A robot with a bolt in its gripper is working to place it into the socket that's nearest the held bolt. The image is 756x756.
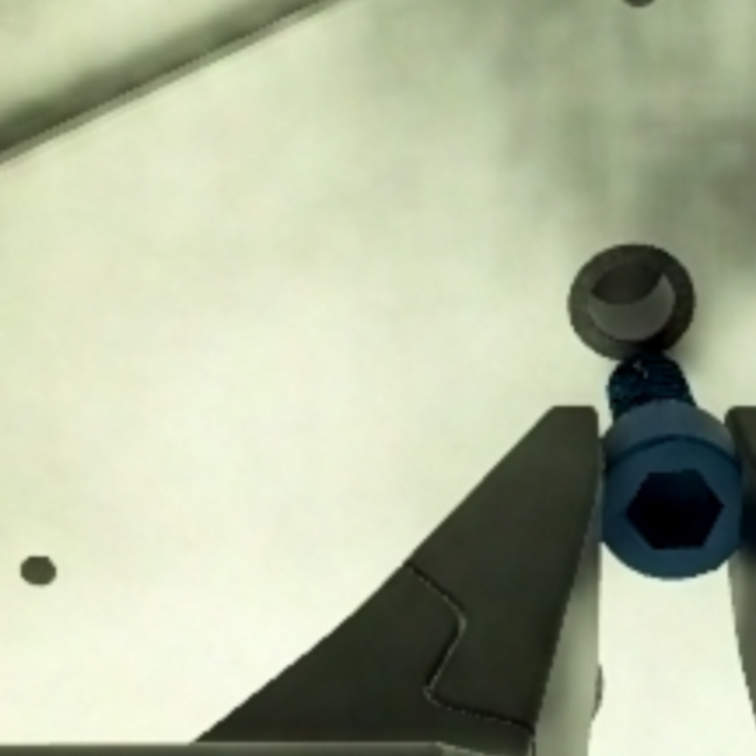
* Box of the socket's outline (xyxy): [588, 263, 673, 342]
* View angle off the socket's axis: 24°

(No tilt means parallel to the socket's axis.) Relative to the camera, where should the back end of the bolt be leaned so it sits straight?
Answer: Away from the camera

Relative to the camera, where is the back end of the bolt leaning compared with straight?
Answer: Toward the camera
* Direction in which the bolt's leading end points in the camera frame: [-0.02, -0.21, 0.98]
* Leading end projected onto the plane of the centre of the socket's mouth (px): (644, 379)
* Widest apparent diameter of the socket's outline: 86 px
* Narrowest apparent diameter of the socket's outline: 79 px
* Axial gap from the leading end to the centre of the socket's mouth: 2.1 mm

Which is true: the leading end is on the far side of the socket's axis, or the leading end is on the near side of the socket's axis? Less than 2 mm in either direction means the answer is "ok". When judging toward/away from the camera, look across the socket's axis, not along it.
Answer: Far side

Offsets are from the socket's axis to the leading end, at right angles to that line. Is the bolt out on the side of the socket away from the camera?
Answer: Yes
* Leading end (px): (646, 388)
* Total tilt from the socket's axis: 8°
